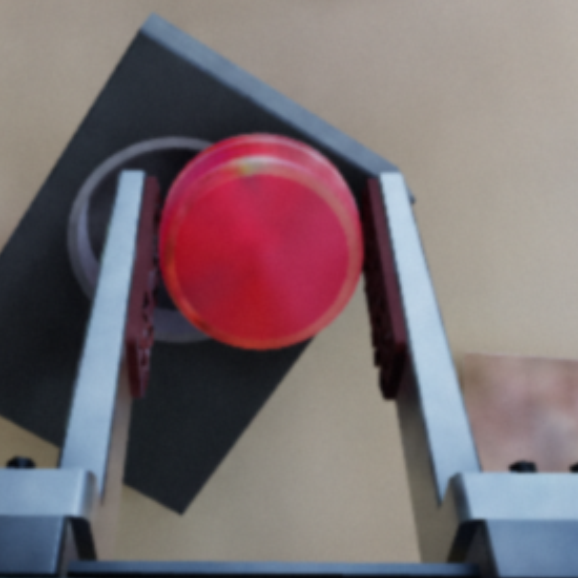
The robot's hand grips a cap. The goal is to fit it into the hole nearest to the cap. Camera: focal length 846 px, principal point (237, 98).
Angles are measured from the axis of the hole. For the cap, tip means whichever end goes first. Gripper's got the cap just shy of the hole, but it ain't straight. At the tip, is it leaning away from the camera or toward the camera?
Away

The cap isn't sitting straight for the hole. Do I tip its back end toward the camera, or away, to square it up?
Away

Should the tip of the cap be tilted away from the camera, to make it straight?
No

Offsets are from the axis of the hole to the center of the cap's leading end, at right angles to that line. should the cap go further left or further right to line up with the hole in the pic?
further left

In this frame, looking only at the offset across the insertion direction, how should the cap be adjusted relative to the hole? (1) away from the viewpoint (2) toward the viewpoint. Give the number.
1

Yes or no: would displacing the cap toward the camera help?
No
